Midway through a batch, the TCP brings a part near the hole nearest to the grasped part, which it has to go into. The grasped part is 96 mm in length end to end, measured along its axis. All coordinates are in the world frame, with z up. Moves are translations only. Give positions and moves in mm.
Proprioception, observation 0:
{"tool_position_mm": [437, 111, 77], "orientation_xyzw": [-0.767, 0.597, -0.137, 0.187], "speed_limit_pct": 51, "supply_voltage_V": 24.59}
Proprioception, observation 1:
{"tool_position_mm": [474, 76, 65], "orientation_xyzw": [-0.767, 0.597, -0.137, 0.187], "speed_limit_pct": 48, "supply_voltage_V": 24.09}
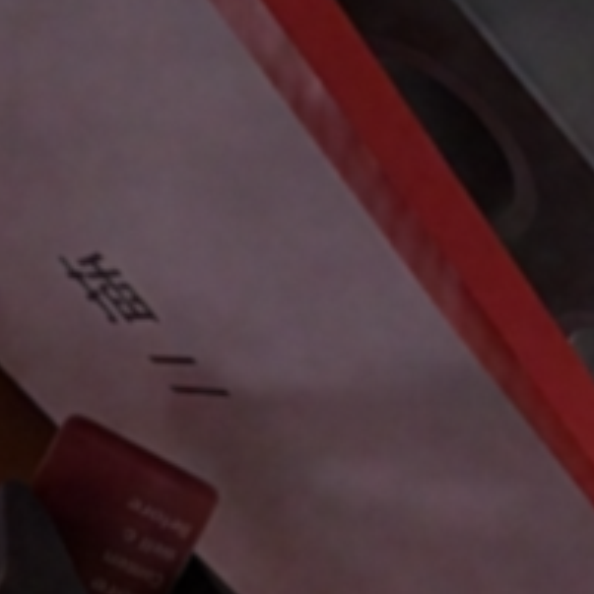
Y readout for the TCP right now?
76 mm
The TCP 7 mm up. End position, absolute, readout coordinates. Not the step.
[474, 76, 72]
